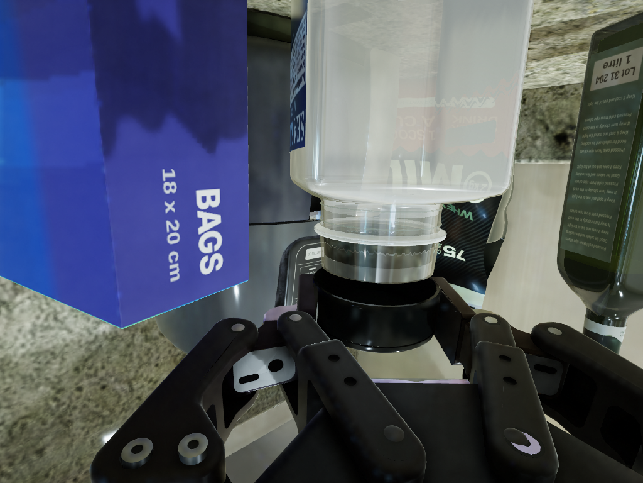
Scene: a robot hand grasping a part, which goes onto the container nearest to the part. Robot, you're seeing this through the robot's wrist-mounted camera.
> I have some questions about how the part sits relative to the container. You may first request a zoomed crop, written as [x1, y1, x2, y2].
[260, 170, 480, 390]
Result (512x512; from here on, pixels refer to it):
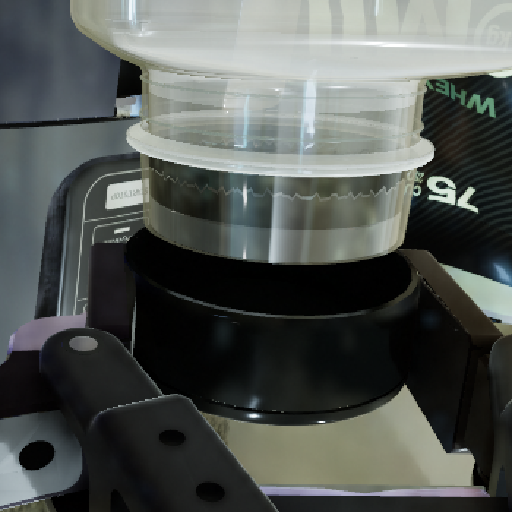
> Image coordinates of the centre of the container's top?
(271, 224)
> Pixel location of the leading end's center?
(268, 255)
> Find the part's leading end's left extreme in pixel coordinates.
(124, 242)
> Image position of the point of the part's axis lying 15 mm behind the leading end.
(262, 329)
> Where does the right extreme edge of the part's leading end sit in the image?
(419, 270)
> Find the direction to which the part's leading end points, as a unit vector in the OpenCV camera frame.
[0.04, -0.96, -0.26]
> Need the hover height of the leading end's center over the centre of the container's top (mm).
5.1 mm
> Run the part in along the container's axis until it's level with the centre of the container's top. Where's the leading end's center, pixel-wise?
(269, 229)
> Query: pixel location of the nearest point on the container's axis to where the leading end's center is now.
(269, 249)
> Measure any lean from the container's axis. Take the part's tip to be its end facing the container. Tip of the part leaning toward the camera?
Yes
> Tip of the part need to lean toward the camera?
No
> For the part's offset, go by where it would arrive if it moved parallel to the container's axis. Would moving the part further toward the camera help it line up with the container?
No
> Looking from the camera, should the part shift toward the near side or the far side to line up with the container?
Far side
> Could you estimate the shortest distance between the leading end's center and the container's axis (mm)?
4.0 mm
